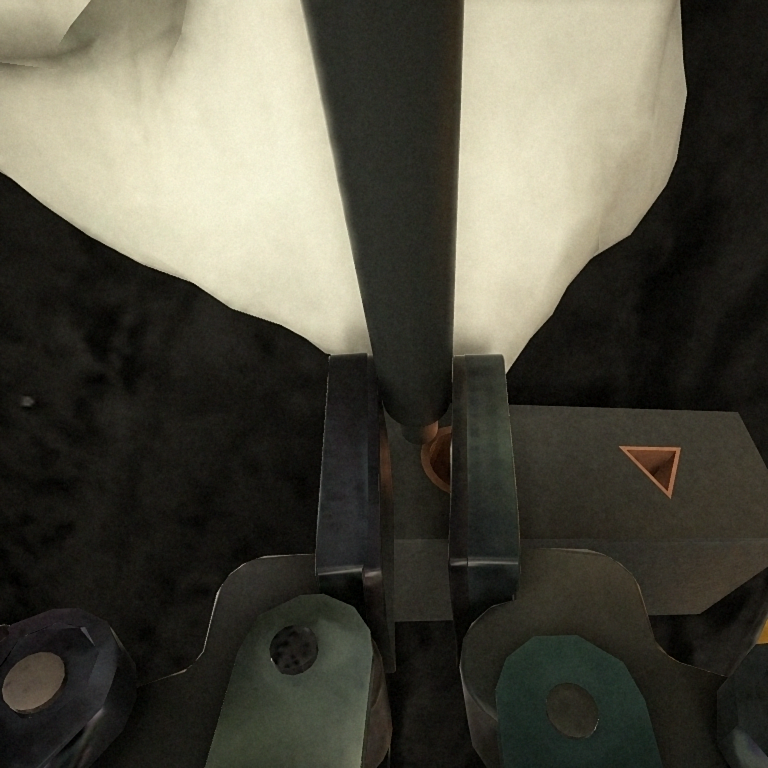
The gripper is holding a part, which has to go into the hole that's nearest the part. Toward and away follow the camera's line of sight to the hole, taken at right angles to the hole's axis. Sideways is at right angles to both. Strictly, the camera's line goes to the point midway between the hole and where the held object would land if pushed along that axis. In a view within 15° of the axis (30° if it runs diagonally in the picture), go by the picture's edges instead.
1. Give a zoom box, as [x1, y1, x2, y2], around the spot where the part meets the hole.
[190, 170, 580, 560]
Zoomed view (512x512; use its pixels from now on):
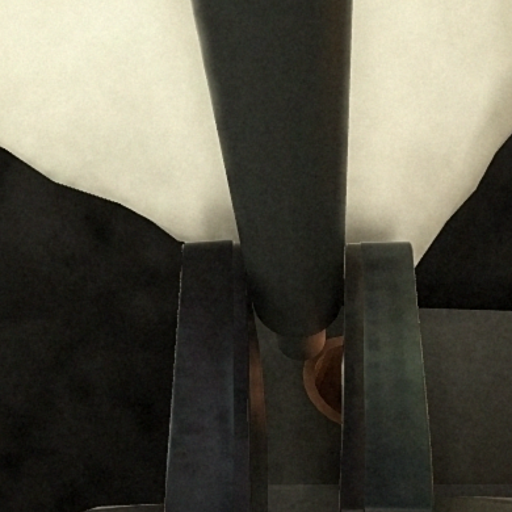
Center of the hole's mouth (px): (357, 381)
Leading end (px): (300, 337)
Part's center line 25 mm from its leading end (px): (293, 245)
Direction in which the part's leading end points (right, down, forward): [0.08, 0.42, 0.90]
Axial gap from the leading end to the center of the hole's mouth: 4.0 mm
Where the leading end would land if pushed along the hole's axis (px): (294, 356)
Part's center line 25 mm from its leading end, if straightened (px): (348, 195)
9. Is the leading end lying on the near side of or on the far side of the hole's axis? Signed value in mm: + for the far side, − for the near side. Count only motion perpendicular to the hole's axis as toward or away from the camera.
0.0
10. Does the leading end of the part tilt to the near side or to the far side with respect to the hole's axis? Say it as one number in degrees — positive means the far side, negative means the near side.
18
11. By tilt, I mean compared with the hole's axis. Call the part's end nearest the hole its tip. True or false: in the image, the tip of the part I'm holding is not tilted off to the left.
True
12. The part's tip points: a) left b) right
b
